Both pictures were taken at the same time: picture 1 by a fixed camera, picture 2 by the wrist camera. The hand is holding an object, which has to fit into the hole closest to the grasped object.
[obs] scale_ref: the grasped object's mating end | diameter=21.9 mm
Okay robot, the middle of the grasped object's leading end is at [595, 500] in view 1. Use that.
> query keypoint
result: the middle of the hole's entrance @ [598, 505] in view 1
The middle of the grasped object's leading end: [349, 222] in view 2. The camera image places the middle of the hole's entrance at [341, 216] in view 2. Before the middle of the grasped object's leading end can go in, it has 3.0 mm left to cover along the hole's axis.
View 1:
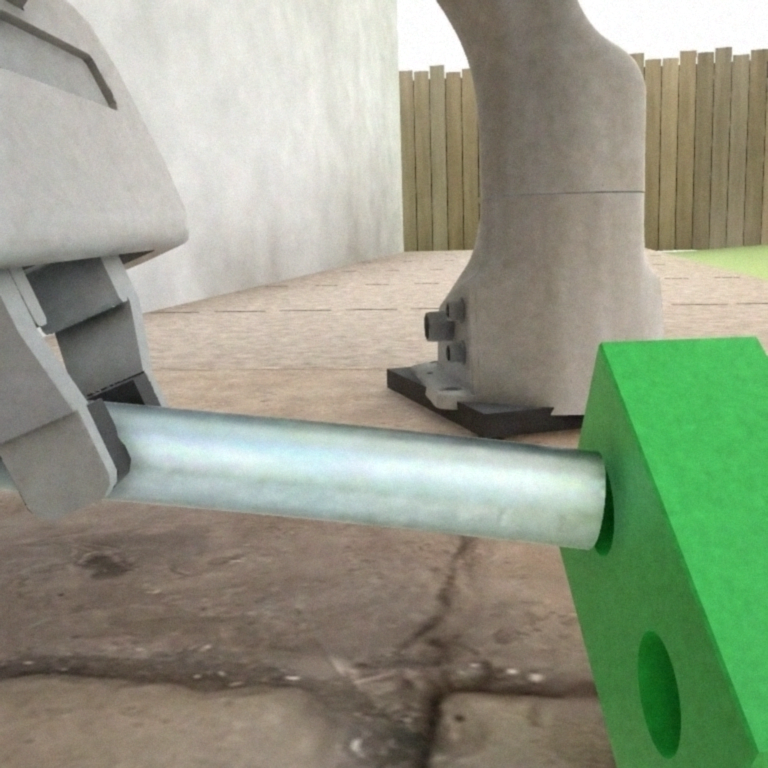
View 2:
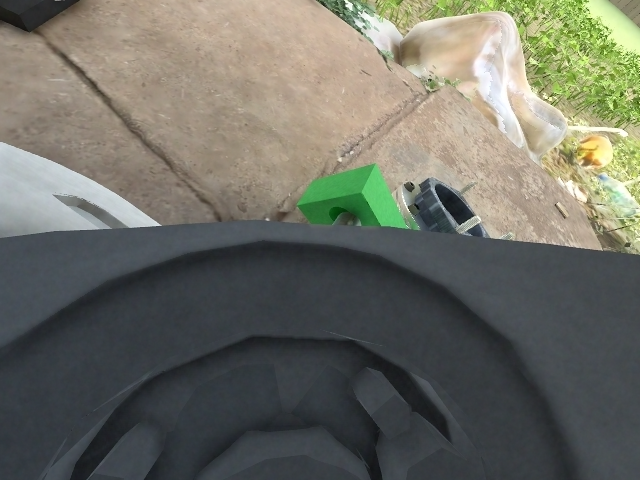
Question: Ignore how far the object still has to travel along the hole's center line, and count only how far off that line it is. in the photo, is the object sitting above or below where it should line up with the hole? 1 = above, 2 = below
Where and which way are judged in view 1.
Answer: 1
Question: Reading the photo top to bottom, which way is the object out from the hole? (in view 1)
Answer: Toward the top
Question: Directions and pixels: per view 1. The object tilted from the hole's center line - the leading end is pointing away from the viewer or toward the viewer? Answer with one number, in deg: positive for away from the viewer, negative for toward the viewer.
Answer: -3
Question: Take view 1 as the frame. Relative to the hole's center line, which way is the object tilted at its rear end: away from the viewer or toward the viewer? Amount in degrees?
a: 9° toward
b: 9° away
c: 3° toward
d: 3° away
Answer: d
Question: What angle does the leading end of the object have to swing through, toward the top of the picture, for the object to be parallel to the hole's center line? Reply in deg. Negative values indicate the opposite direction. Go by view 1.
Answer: 8
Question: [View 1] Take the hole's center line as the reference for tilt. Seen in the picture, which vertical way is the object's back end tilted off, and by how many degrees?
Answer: Up, 8°
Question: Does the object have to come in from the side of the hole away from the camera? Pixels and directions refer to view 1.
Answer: No
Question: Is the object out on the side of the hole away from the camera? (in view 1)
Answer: No
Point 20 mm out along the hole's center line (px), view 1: [511, 509]
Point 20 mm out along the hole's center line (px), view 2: [332, 234]
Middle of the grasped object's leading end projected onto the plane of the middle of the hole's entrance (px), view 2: [350, 219]
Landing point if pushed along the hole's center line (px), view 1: [609, 499]
